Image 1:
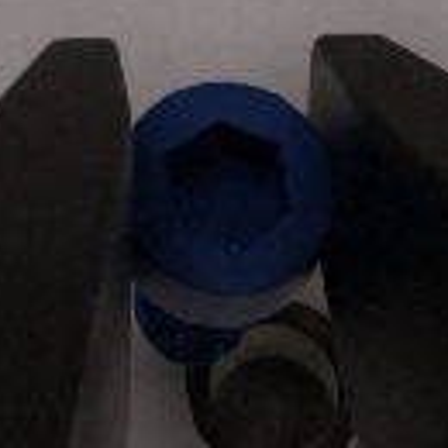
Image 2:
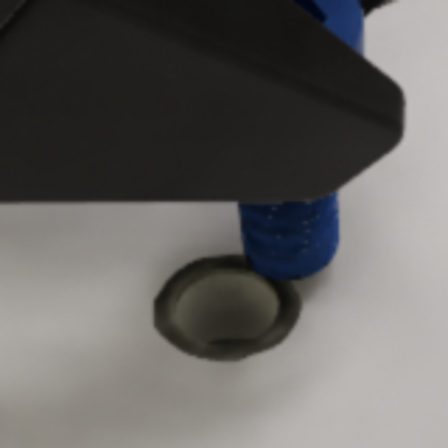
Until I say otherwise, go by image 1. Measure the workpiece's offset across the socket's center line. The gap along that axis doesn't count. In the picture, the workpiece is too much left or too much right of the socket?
Too much left
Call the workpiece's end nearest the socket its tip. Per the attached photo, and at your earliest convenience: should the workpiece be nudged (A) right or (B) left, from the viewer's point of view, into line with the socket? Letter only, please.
A
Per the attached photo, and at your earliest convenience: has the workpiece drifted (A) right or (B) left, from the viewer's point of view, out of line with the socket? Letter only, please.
B
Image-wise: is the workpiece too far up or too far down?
Too far up
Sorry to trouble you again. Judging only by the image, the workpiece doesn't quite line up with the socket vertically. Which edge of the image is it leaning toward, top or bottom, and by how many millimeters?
Top, 5.2 mm
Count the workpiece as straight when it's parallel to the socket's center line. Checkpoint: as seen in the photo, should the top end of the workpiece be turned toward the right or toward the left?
left
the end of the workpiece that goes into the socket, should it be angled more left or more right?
right
